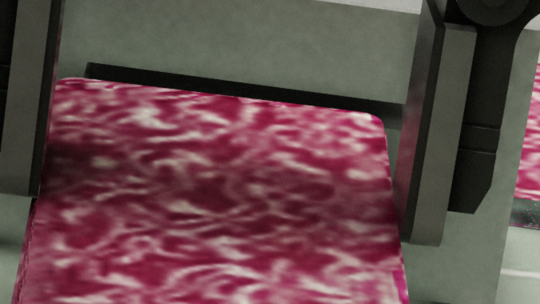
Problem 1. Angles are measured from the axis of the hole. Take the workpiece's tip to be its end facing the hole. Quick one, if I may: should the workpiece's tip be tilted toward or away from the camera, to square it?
Away

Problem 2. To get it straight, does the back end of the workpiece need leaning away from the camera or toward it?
Toward the camera

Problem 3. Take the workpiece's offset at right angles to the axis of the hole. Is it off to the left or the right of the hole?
left

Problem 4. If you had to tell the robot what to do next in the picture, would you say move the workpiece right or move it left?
I'd say move it right.

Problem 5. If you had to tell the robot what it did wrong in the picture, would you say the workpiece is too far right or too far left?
I'd say it's too far left.

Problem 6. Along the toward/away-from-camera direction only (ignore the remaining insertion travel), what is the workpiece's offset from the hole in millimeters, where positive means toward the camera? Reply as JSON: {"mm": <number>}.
{"mm": 3.8}

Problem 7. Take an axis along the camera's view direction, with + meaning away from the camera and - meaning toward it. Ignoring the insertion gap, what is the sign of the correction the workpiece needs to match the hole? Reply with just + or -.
+

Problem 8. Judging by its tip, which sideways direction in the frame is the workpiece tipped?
Left

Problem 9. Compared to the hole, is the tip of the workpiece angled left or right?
Left.

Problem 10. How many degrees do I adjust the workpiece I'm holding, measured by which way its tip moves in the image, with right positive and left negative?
2.7°
